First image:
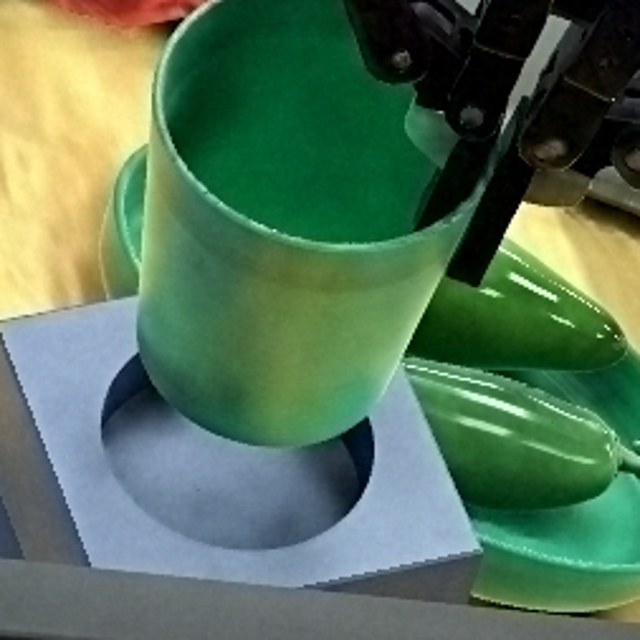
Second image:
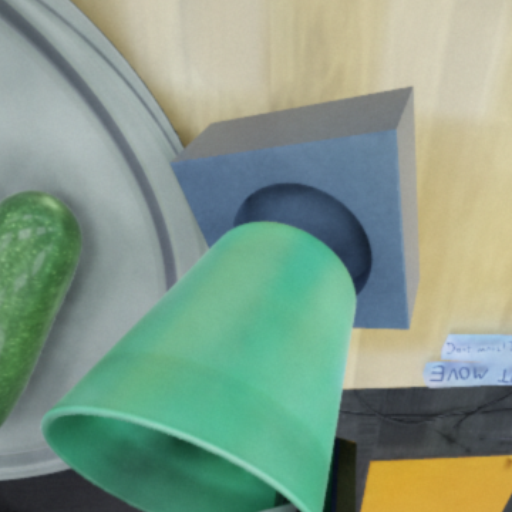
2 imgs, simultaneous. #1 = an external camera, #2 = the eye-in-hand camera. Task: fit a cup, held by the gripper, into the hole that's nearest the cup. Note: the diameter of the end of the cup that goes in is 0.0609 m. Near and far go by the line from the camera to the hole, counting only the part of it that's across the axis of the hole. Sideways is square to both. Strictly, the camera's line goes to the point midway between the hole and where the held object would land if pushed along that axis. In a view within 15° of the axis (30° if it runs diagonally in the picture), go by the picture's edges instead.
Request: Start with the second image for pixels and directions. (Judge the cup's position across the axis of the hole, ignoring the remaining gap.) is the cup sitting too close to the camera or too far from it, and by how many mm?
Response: too close to the camera, 5.0 mm
